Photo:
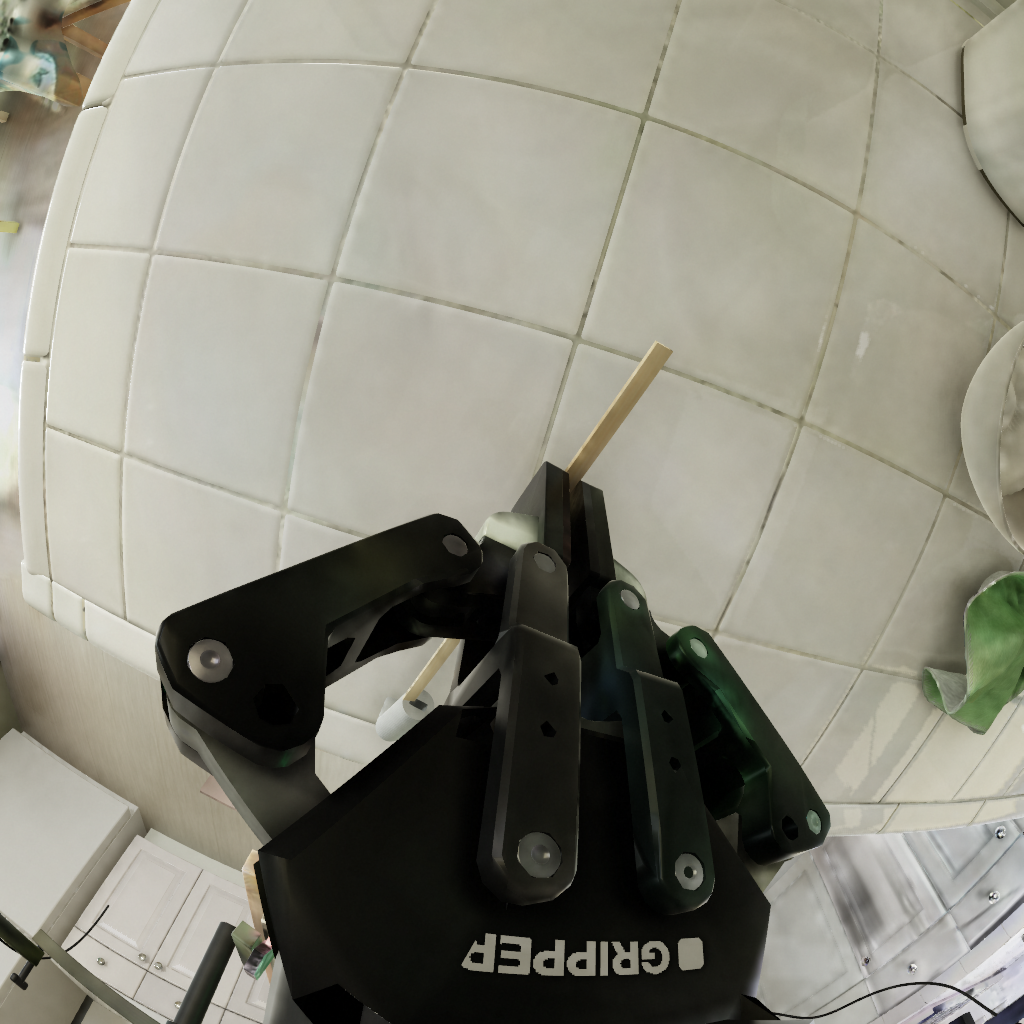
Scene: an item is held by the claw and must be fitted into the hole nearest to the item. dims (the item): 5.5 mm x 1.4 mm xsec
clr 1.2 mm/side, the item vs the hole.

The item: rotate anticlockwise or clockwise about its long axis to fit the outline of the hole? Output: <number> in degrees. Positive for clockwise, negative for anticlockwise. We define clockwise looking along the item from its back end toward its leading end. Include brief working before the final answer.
Across its leading end, its midline runs from (402, 698) to (414, 699)
Matched to the hole, that would run from (402, 696) to (414, 702)
So it's rolled about 25° anticlockwise
So: 25
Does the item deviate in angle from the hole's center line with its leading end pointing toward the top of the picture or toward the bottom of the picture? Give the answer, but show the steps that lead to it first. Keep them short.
Leading end at (408, 699)
50 mm back along its center line: (455, 636)
If it were straight, that would be at (450, 661)
The difference has a component of 27.3 px toward the top of the picture
At about 2.58 px/mm, that's 27.3 / 2.58 = 10.6 mm
Its back end leans asin(10.6 / 50) = 12° that way, so its leading end points toward the bottom of the picture
So: down
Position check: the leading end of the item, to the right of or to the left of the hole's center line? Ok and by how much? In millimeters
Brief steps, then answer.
Leading end at (408, 699), hole at (418, 704)
Gap along the axis ≈ 3.8 mm
Pushed straight in, it lands at (406, 701)
Its miss has a component of 12.6 px to the left
Scale that way ≈ 2.23 px/mm
Offset = 12.6 / 2.23 = 5.7 mm
So: 5.7 mm left
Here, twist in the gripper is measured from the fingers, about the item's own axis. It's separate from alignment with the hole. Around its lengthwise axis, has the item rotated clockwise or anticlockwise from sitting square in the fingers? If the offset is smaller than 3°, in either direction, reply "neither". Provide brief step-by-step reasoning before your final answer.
Across its leading end, its midline runs from (402, 698) to (414, 699)
Square in the fingers, that would run from (402, 697) to (414, 701)
So it's rolled about 15° anticlockwise
So: anticlockwise
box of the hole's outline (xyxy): [408, 696, 428, 712]
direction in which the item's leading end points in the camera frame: [-0.47, 0.70, 0.53]
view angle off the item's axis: 34°
